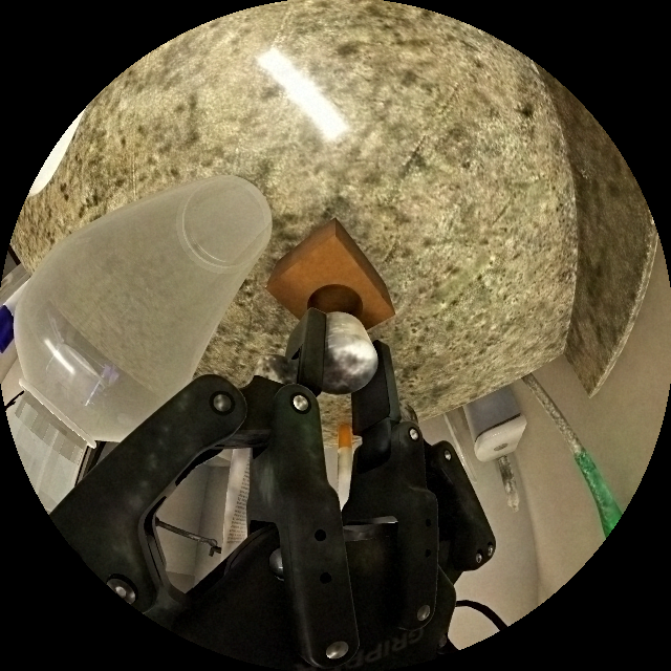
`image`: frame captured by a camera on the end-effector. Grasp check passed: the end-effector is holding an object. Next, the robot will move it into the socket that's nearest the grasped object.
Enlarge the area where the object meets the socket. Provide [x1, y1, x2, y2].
[220, 200, 410, 390]
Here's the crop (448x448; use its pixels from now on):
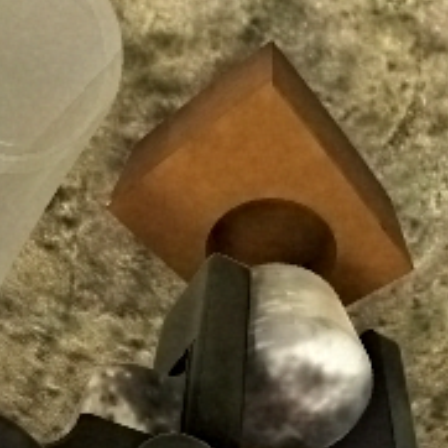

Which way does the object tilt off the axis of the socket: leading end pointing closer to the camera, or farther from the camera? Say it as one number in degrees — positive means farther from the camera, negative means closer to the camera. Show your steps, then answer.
Leading end at [271, 331]
20 mm back along its center line: [288, 395]
If it were straight, that would be at [272, 414]
The difference has a component of 16.1 px closer to the camera
At about 3.73 px/mm, that's 16.1 / 3.73 = 4.3 mm
Its back end leans asin(4.3 / 20) = 12° that way, so its leading end points farther from the camera
Answer: 12

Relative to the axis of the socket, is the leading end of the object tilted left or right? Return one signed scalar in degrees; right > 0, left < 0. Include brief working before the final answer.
Leading end at [271, 331]
20 mm back along its center line: [288, 395]
If it were straight, that would be at [272, 414]
The difference has a component of 16.6 px right
At about 6.07 px/mm, that's 16.6 / 6.07 = 2.7 mm
Its back end leans asin(2.7 / 20) = 8° that way, so its leading end points left
Answer: -8

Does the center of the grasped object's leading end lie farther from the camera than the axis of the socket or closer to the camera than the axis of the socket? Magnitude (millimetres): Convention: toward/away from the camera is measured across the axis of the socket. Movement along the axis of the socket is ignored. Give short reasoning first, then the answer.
Leading end at [271, 331], socket at [271, 255]
Gap along the axis ≈ 29.9 mm
Pushed straight in, it lands at [271, 241]
Its miss has a component of 13.3 px closer to the camera
Scale that way ≈ 3.44 px/mm
Offset = 13.3 / 3.44 = 3.9 mm
Answer: closer, 3.9 mm

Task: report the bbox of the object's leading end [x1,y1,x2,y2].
[197, 263, 343, 390]

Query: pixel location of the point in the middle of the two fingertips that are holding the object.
[280, 331]

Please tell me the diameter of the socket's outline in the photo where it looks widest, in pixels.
132 px

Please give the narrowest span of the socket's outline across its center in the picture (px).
106 px

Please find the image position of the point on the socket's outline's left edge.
[205, 255]

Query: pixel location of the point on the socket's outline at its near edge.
[271, 198]

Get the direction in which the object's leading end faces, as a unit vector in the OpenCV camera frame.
[-0.14, -0.50, 0.85]

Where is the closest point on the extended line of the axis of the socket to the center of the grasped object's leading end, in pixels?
[271, 345]
